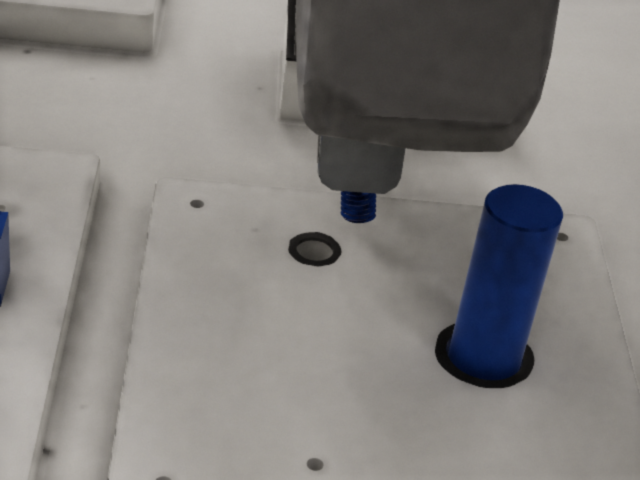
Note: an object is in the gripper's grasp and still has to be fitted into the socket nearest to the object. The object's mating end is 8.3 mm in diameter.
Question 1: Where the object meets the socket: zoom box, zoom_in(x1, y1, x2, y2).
zoom_in(270, 120, 480, 330)
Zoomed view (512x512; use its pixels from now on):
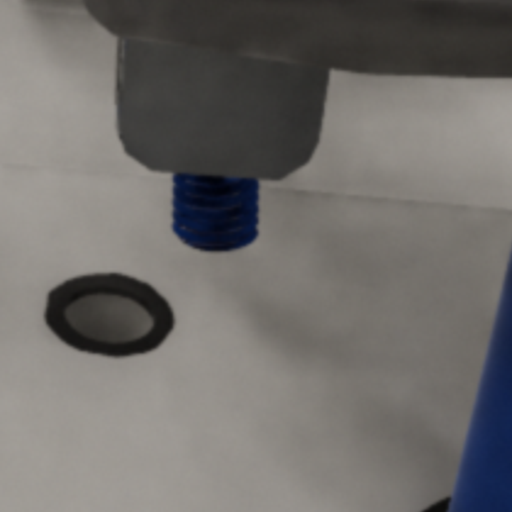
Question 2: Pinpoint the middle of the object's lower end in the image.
[215, 231]
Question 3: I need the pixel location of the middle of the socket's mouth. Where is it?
[109, 314]
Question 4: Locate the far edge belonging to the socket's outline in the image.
[114, 287]
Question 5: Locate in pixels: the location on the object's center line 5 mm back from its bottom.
[215, 185]
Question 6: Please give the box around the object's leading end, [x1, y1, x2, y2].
[171, 211, 258, 253]
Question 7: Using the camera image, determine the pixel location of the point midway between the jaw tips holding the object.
[202, 87]
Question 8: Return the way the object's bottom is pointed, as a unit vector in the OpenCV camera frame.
[0.01, 0.87, 0.50]
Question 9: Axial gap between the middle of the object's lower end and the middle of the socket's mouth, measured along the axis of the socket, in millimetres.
10 mm
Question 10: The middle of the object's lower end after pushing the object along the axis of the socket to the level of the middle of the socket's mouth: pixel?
[201, 314]
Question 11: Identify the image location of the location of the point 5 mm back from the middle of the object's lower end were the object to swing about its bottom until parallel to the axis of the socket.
[221, 189]
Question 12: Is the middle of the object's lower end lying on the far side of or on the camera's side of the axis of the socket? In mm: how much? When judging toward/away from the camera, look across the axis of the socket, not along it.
2 mm to the far side
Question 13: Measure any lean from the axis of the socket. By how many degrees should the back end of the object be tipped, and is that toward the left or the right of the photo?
8°, toward the right.
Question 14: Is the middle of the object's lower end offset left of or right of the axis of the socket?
right
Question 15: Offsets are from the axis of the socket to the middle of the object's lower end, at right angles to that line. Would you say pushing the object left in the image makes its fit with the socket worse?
No
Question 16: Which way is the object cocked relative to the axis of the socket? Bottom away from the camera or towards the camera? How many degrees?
7 degrees towards
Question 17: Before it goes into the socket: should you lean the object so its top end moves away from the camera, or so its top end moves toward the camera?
toward
